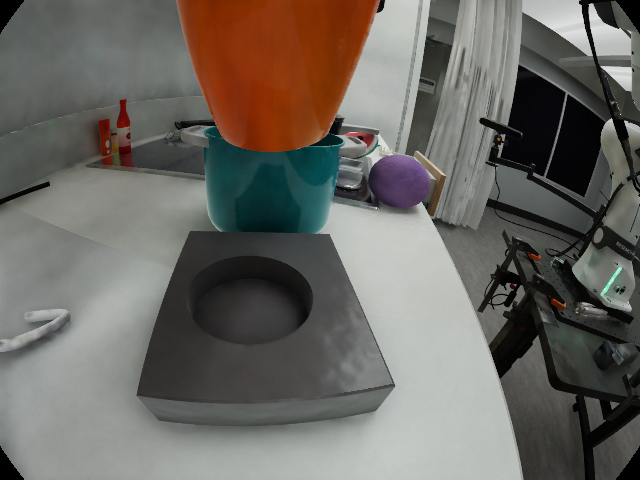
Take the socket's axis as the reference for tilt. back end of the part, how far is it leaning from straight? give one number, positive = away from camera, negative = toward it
-20°

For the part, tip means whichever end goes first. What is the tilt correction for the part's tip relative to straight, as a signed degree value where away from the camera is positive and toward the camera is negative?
-20°

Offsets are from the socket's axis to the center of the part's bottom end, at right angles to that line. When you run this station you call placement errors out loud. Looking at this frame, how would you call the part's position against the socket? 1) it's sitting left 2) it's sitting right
2

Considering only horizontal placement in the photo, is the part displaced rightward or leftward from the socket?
It's displaced rightward.

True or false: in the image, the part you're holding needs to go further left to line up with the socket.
True

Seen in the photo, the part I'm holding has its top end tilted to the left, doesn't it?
Yes

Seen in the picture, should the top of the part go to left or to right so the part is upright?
right

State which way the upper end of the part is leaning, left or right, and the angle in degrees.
Left, 6 degrees

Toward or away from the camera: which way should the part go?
Toward the camera
